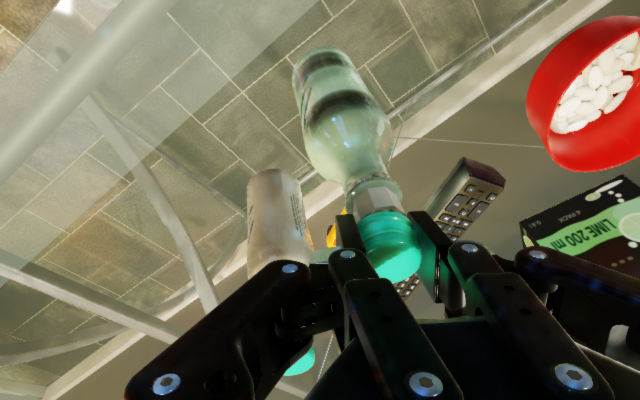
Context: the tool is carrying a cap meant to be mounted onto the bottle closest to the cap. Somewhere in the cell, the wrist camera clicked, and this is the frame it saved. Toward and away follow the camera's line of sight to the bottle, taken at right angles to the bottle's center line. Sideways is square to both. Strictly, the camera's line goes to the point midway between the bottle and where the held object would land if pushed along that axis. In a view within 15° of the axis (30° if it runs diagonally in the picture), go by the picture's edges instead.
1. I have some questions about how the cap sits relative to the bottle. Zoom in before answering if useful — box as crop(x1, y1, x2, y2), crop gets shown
crop(320, 210, 420, 310)
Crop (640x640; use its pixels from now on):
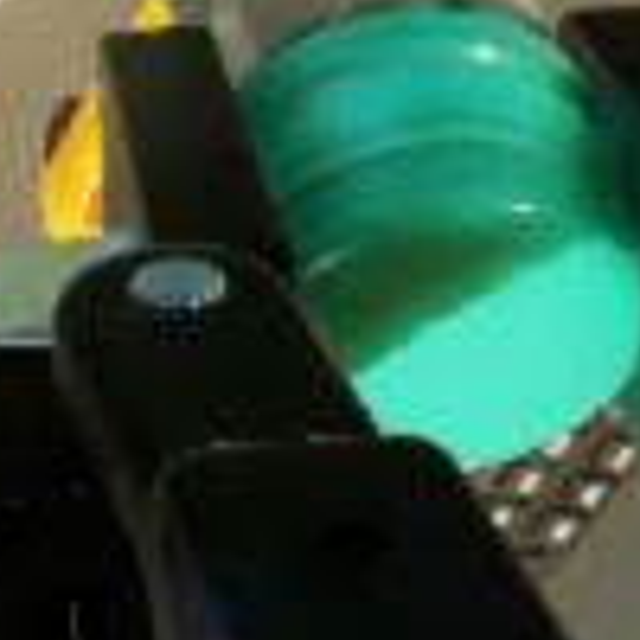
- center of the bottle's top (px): [401, 90]
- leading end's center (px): [396, 153]
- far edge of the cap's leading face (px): [445, 275]
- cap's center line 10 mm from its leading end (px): [425, 270]
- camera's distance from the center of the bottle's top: 16.8 cm
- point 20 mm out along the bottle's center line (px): [491, 314]
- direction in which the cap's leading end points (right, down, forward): [-0.06, -0.65, 0.76]
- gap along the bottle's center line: 5.1 mm
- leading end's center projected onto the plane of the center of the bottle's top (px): [375, 100]
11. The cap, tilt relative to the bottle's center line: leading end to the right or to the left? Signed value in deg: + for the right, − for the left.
+6
